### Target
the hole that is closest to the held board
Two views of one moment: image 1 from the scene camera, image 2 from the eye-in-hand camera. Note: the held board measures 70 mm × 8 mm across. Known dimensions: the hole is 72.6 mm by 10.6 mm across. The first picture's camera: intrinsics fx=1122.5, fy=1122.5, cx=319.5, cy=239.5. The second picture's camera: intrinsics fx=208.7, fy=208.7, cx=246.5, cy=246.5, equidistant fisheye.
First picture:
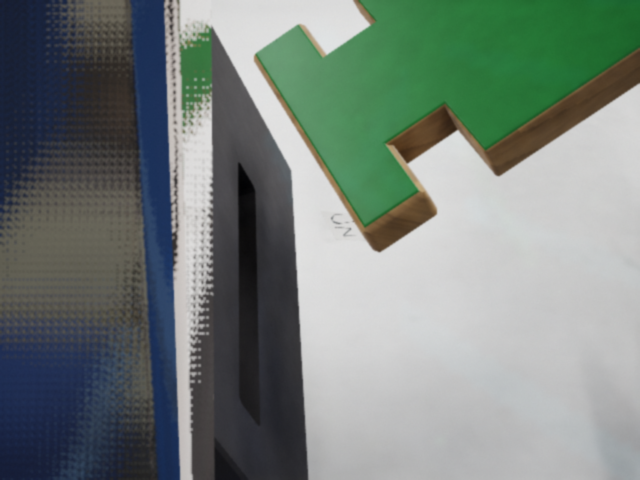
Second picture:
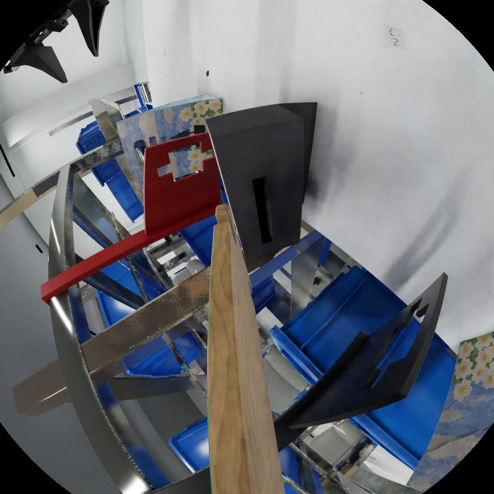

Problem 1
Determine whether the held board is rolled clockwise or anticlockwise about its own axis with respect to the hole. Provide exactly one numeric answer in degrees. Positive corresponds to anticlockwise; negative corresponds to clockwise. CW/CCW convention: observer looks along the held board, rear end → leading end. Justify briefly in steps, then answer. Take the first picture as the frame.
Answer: Across its leading end, its midline runs from (298, 133) to (316, 158)
Matched to the hole, that would run from (298, 133) to (316, 158)
So it's rolled about 0°
=> 0
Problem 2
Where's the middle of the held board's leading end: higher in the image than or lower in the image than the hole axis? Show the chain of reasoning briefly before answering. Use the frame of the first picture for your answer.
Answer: Leading end at (307, 146), hole at (248, 282)
Gap along the axis ≈ 26.1 mm
Pushed straight in, it lands at (191, 184)
Its miss has a component of 110.6 px toward the top of the picture
Scale that way ≈ 4.62 px/mm
Offset = 110.6 / 4.62 = 23.9 mm
=> Higher
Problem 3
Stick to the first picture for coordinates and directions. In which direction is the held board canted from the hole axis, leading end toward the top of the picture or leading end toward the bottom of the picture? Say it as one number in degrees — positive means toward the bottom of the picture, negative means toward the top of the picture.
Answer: +16
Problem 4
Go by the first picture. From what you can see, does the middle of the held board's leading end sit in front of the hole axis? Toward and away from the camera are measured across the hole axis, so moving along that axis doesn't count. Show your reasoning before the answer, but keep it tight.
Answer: The first picture: leading end at (307, 146), hole at (248, 282)
The second picture: leading end at (235, 248), hole at (264, 215)
Let g be the gap along the axis, d the offset away from the first picture's camera, and s the offset downward in the first picture
s ≈ -24.0 mm
In the first picture it looks 19.5 mm out along the axis: 0.96 g + 0.29 d + 0.01 s = 19.5
In the second picture it looks -28.3 mm across the axis (right is positive): 0.82 d + 0.57 s = -28.3
Solving: g = 25.9 mm, d = -17.8 mm
=> Yes
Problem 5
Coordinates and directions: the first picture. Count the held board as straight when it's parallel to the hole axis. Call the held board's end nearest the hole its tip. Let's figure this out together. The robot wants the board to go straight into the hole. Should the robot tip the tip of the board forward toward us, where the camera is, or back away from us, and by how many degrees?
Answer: Back away from us, 9 degrees.
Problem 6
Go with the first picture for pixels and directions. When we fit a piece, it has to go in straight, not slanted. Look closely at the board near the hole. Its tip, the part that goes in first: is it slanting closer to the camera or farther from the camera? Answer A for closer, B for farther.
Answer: A
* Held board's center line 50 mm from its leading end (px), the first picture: (514, 6)
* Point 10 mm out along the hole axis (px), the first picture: (289, 270)
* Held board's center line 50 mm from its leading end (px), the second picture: (240, 303)
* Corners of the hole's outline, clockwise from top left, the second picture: (252, 179), (266, 175), (273, 241), (262, 244)
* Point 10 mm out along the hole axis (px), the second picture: (268, 223)
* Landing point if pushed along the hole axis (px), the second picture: (227, 223)
